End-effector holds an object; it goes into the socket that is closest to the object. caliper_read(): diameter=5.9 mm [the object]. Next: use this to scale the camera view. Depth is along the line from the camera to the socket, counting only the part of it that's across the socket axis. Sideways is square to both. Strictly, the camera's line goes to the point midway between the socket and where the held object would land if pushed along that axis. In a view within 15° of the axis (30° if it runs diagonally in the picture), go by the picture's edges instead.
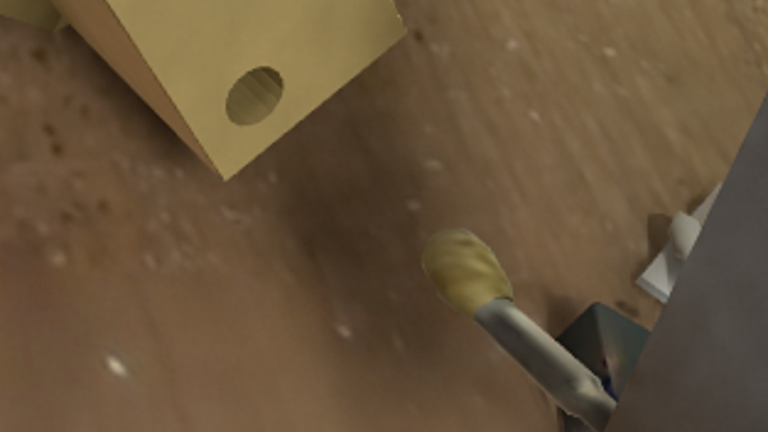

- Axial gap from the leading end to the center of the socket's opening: 27.7 mm
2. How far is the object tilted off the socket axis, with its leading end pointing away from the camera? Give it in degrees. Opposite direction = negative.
-0.2
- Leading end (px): (433, 241)
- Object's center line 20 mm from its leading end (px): (584, 382)
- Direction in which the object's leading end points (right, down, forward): [-0.56, -0.55, 0.62]
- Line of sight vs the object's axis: 54.7°
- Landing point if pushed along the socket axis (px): (262, 82)
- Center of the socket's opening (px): (254, 96)
